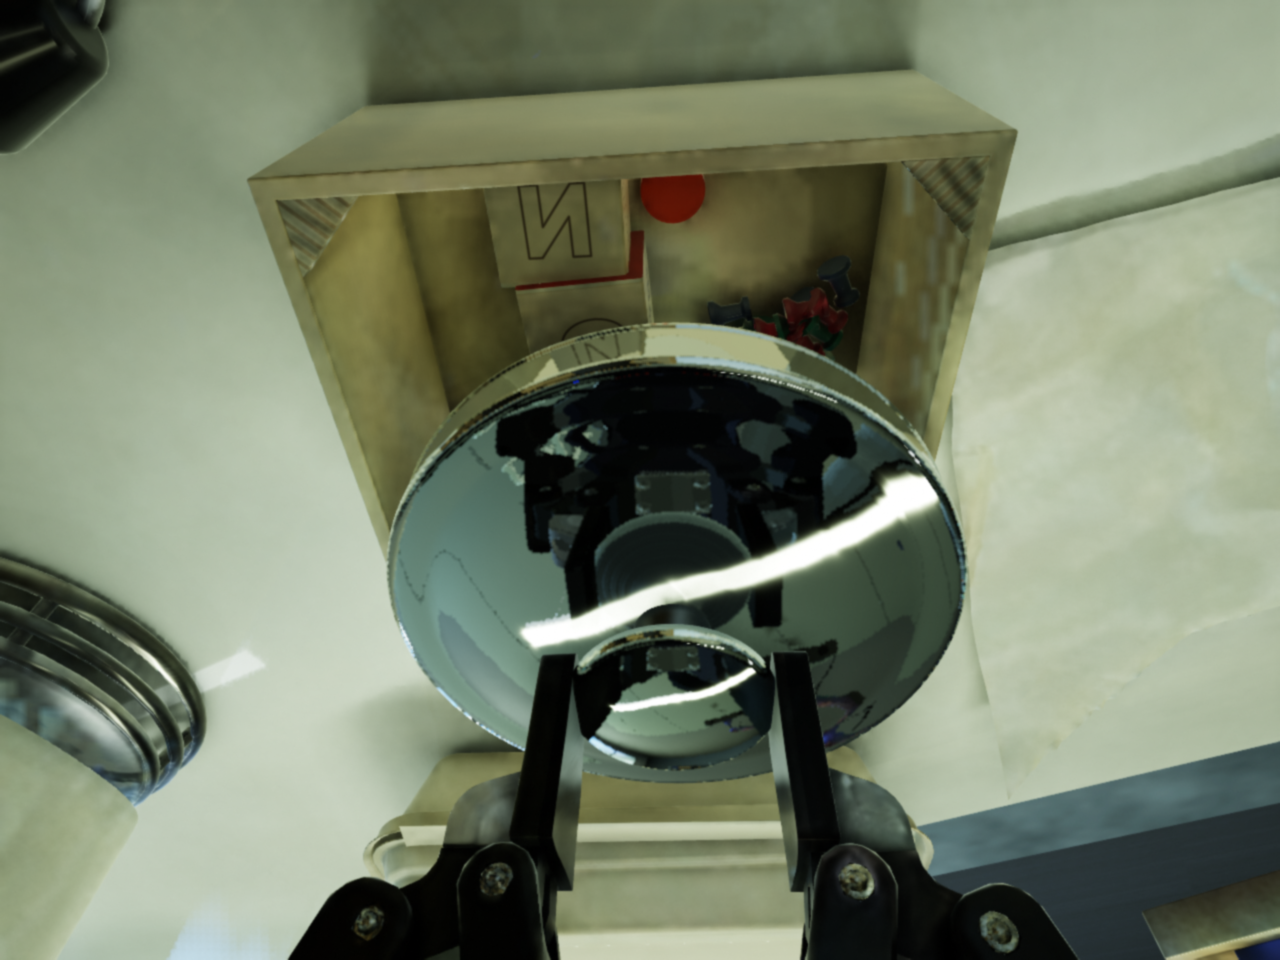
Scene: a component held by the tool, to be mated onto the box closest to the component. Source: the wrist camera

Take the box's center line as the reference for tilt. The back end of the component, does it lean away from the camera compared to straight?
No
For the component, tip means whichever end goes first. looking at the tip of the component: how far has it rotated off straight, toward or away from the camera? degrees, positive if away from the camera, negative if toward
+3°
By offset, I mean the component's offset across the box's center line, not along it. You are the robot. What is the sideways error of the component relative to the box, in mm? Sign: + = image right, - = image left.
+7.0 mm
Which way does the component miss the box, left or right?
right
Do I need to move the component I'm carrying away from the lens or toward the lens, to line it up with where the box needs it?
I need to move it toward the lens.
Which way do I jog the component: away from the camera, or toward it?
toward
